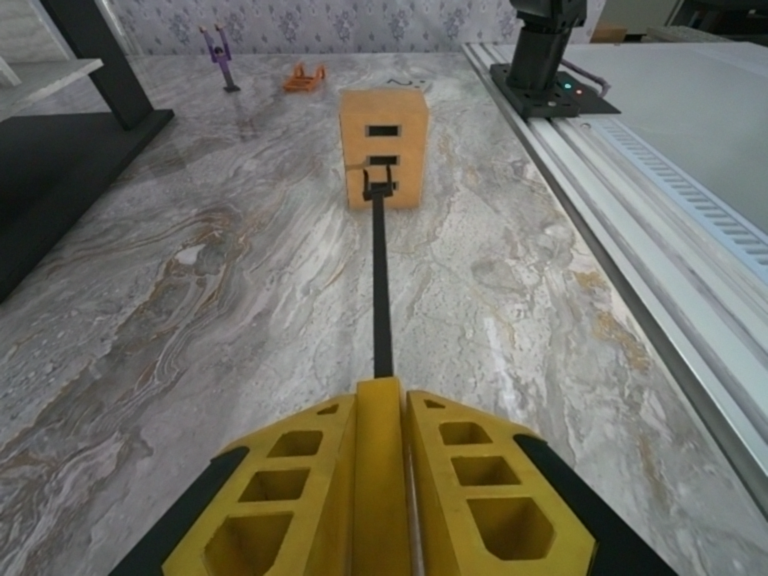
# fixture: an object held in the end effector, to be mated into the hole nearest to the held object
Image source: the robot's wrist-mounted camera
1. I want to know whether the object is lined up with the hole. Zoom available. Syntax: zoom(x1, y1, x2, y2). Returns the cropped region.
zoom(310, 140, 420, 250)
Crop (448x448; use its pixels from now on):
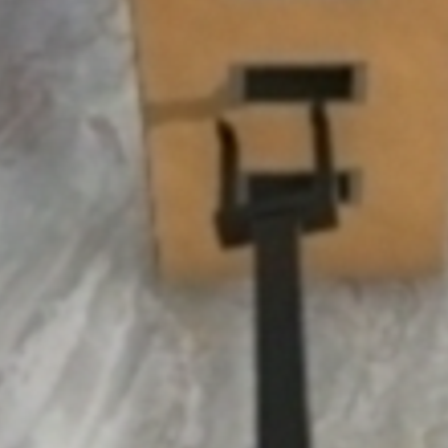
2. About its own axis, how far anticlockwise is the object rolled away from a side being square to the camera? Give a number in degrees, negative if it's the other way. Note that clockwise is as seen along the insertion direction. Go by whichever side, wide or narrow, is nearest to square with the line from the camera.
10.5
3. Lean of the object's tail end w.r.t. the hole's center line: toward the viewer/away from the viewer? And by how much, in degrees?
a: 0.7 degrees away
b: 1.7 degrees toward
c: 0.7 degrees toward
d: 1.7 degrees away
b
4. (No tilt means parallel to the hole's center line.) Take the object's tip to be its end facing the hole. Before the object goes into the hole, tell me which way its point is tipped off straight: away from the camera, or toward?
Away
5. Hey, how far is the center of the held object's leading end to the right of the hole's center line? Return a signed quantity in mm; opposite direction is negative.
-5
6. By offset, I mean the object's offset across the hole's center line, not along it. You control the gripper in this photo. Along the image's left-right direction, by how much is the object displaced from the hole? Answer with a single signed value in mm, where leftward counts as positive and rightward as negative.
+5 mm
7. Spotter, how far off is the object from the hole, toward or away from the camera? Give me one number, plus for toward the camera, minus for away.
-1 mm
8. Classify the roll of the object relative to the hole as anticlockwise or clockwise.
anticlockwise
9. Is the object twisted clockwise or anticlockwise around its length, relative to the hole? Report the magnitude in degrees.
anticlockwise, 11.5 degrees
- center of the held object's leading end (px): (273, 122)
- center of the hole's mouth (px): (298, 84)
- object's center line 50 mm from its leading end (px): (278, 282)
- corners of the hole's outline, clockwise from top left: (241, 66), (354, 65), (353, 100), (242, 102)
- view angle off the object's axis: 26.3 degrees
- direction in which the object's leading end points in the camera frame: [-0.03, -0.75, 0.67]
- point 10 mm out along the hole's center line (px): (299, 111)
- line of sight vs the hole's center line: 26.5 degrees
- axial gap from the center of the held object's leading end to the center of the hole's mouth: 11 mm
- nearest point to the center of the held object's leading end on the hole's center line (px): (300, 114)
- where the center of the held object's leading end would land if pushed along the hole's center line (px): (272, 91)
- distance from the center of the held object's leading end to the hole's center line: 5 mm
